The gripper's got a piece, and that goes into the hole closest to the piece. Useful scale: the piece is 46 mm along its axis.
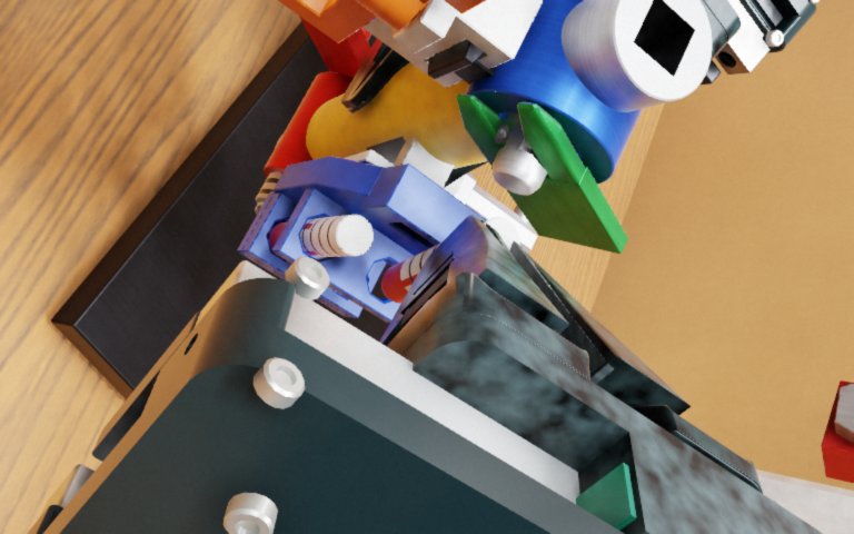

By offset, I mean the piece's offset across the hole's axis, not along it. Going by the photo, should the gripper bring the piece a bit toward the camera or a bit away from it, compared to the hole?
A bit away from the camera, 2.6 mm.
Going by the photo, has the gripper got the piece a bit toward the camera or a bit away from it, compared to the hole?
A bit toward the camera, 2.6 mm.
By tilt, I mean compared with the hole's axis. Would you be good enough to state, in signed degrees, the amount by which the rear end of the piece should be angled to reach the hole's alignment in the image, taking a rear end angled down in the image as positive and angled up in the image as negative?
+12.6°
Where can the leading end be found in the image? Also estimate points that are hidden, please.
(394, 286)
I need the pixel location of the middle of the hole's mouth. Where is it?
(386, 280)
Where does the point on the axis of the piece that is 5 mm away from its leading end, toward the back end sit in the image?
(403, 282)
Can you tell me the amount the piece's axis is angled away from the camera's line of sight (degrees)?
29.4°
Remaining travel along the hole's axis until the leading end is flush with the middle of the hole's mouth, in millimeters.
9.0 mm
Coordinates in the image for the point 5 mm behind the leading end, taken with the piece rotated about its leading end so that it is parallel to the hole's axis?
(404, 287)
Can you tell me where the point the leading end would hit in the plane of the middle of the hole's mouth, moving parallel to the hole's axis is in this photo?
(376, 286)
